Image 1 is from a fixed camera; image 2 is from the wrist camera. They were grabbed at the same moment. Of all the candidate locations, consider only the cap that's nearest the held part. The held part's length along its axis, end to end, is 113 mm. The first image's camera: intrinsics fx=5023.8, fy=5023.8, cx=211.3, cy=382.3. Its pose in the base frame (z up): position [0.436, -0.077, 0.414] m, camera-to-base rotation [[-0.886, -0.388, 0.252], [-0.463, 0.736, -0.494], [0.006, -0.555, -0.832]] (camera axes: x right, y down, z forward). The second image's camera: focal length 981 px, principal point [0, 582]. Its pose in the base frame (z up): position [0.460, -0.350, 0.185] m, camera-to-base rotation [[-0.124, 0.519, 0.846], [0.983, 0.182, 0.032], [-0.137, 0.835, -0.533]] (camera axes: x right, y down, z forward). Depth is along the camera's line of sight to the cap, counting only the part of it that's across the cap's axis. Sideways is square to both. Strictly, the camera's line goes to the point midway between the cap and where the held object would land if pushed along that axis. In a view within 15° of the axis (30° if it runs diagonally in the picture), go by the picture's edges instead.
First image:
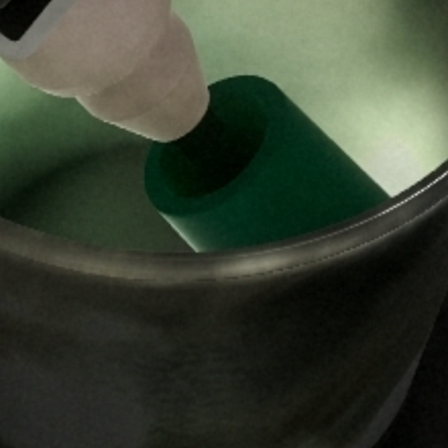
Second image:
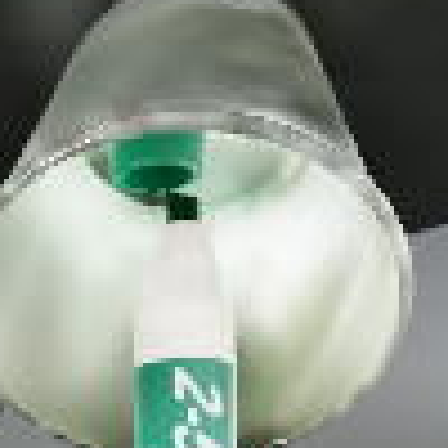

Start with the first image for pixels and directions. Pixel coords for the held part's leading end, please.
[214, 145]

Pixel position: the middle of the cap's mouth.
[213, 144]

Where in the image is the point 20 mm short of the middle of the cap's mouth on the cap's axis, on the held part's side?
[93, 21]

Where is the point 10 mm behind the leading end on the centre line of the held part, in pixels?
[157, 84]

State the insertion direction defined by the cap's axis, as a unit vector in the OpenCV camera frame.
[0.55, 0.54, 0.64]

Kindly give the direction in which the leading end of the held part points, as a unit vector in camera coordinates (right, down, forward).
[0.53, 0.53, 0.66]

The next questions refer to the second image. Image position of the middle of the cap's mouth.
[157, 177]

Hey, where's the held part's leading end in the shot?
[179, 190]

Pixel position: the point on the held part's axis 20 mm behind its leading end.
[180, 306]

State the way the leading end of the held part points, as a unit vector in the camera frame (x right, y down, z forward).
[0.00, -1.00, 0.02]

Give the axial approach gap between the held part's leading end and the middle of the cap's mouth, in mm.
4.0

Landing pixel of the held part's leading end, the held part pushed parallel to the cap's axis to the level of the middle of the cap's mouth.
[180, 167]

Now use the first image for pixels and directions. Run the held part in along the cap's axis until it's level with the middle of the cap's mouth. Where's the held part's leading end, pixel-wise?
[237, 169]

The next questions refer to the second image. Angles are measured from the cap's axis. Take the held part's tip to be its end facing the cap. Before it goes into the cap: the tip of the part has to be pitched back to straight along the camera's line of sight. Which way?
Toward the lens

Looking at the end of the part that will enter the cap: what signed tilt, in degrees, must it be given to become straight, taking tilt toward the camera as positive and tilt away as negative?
2°

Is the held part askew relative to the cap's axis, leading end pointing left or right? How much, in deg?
1° left

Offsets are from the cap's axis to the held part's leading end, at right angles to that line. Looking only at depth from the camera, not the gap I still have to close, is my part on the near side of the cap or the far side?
It's on the near side.

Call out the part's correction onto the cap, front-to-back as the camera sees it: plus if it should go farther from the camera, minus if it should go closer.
+3.9 mm

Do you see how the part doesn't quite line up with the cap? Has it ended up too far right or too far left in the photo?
It's ended up too far right.
